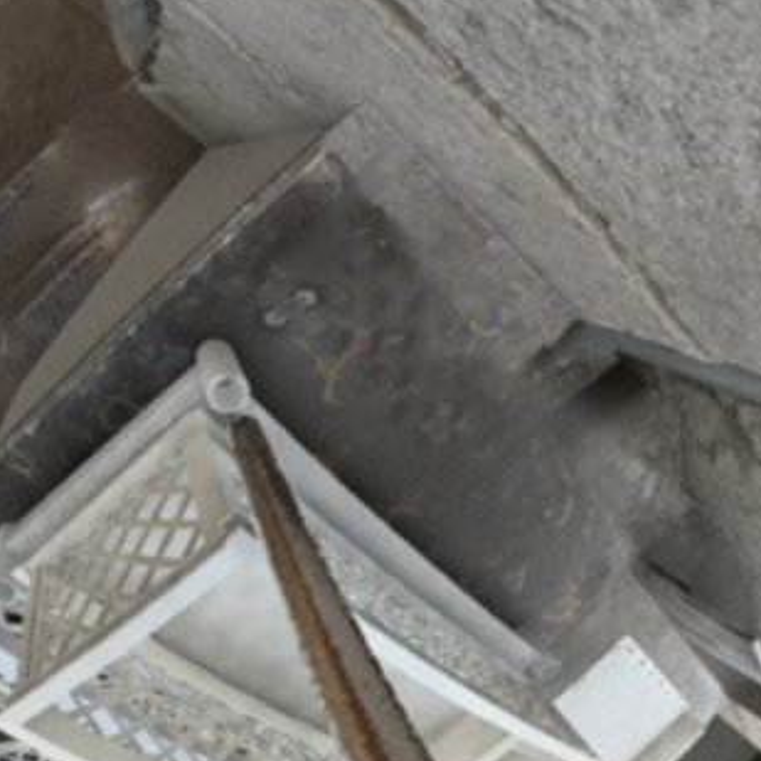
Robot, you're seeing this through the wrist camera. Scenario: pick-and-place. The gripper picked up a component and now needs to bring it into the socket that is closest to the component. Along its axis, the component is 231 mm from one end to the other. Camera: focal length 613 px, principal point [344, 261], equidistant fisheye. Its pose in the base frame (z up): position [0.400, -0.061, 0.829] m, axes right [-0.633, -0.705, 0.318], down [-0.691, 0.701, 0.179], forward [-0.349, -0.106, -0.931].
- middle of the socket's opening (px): [228, 394]
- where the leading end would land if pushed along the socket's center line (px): [233, 405]
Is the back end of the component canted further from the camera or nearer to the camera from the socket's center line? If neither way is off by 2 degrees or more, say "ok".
nearer
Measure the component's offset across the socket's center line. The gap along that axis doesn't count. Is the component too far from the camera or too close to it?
Too far from the camera, by 6.5 mm.
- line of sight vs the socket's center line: 24 degrees
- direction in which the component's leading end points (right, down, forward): [-0.30, -0.13, 0.95]
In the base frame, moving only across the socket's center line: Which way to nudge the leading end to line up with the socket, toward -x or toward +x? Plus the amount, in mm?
+x, 5.9 mm
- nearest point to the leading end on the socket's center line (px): [238, 419]
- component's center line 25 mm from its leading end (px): [252, 456]
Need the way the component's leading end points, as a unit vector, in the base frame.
[-0.05, 0.02, -1.00]
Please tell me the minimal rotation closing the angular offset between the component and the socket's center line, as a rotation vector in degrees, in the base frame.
[-1, -3, 0]
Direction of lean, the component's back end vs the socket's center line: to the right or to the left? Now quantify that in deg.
0 degrees
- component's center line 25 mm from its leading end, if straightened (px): [254, 459]
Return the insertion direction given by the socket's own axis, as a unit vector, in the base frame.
[0.00, 0.00, -1.00]
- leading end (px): [243, 431]
